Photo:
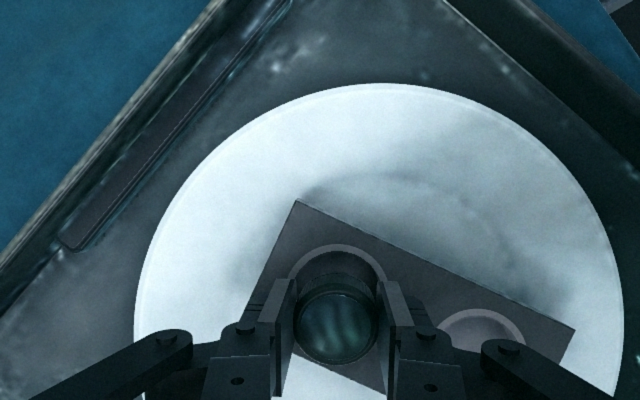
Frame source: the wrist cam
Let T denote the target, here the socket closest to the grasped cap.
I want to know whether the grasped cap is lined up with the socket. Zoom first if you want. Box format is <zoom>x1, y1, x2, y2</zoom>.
<zoom>220, 220, 390, 390</zoom>
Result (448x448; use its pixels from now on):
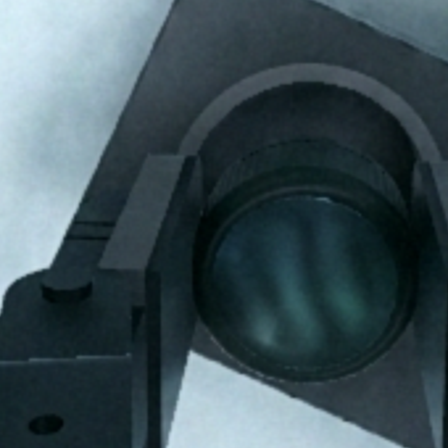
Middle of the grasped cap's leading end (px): (306, 232)
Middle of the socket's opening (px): (308, 203)
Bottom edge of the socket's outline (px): (308, 324)
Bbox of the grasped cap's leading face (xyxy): [203, 133, 410, 328]
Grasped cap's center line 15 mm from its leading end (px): (304, 281)
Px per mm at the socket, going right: 7.1
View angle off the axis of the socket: 14.3 degrees
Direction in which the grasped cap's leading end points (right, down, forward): [0.05, -0.17, 0.98]
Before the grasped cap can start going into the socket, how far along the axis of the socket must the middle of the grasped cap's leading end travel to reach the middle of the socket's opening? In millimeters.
Hard to tell when looking along the axis: probably 0 to 11 mm. A side view would settle it.
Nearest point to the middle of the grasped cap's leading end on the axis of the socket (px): (310, 209)
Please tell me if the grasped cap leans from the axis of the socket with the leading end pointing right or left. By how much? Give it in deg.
Right, 4.2 degrees
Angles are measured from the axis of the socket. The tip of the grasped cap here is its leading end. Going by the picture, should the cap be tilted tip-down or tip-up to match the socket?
tip-down
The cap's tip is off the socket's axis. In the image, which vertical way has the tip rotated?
Up
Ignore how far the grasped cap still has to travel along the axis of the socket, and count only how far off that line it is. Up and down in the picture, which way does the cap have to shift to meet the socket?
Up
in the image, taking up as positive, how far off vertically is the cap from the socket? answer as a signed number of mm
-3.2 mm
